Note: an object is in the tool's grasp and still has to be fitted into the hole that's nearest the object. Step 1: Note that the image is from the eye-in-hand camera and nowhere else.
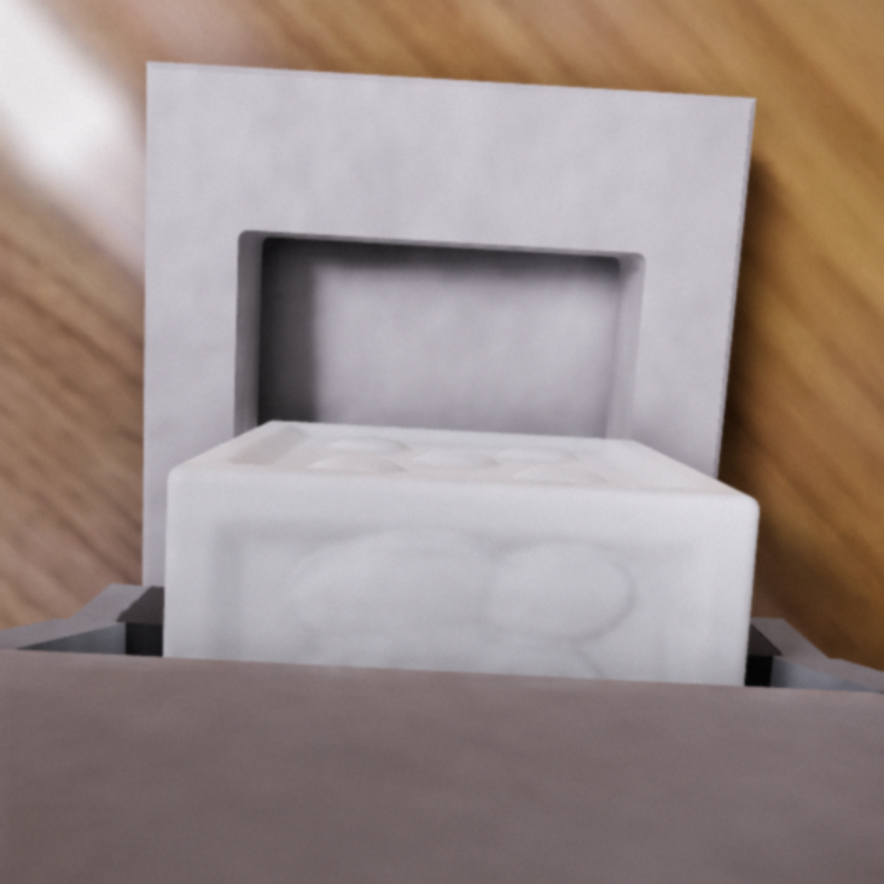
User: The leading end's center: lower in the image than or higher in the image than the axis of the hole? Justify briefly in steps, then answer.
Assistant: Leading end at [442, 612], hole at [431, 443]
Gap along the axis ≈ 2.4 mm
Pushed straight in, it lands at [442, 607]
Its miss has a component of 163.8 px down in the image
Scale that way ≈ 6.65 px/mm
Offset = 163.8 / 6.65 = 24.6 mm
Answer: Lower
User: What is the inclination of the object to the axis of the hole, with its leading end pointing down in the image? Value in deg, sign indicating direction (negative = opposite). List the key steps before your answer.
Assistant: Leading end at [442, 612]
20 mm back along its center line: [444, 656]
If it were straight, that would be at [444, 665]
The difference has a component of 8.9 px up in the image
At about 7.57 px/mm, that's 8.9 / 7.57 = 1.2 mm
Its rear end leans asin(1.2 / 20) = 3° that way, so its leading end points down in the image
Answer: 3
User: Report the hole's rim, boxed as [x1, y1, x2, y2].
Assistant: [229, 229, 646, 642]
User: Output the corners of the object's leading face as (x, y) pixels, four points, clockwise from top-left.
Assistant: [266, 419], [639, 439], [612, 797], [252, 780]
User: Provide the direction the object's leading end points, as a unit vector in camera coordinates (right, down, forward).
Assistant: [-0.01, -0.10, 0.99]
